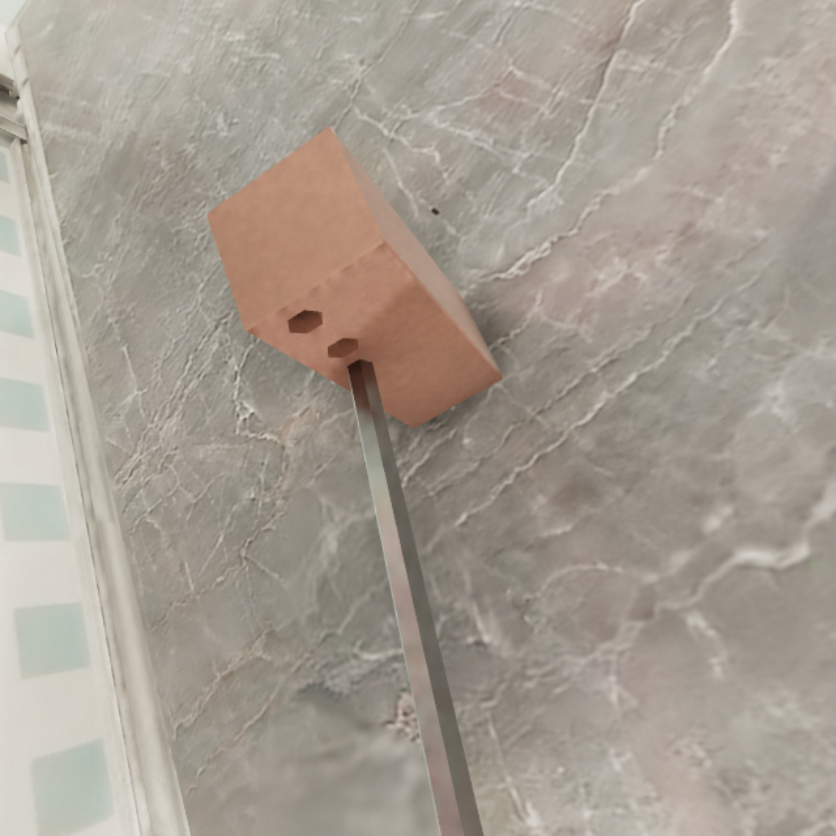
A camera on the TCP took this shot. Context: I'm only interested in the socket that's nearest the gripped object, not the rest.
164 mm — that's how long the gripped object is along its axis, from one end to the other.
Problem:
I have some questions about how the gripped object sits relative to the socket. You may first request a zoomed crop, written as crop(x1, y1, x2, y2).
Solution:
crop(260, 310, 470, 520)
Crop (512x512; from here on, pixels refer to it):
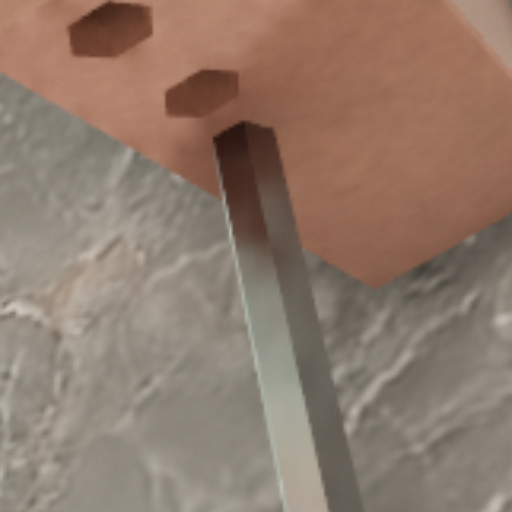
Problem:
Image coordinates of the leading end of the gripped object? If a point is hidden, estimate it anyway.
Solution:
(244, 145)
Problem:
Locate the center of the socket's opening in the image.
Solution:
(202, 94)
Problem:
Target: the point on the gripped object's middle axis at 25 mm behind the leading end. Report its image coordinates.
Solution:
(305, 425)
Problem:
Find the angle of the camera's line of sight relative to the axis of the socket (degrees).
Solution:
59 degrees
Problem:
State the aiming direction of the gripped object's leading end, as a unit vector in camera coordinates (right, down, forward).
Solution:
[-0.21, -0.76, 0.61]
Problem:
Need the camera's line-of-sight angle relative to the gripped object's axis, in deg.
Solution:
47 degrees
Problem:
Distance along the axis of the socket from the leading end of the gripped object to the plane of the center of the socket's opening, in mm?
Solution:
3 mm
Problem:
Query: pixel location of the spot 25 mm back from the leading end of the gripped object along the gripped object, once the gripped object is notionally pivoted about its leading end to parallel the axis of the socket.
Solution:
(368, 447)
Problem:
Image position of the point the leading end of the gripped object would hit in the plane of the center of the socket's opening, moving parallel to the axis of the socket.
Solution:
(230, 111)
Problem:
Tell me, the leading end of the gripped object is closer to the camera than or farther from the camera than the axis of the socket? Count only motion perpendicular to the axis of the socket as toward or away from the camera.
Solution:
farther
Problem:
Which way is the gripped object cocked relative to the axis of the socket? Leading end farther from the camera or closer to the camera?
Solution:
farther
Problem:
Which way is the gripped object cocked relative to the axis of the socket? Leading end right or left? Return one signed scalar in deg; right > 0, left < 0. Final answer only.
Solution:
7
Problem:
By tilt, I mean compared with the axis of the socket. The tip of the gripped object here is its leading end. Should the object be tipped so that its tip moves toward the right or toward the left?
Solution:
Its tip should move toward the left.
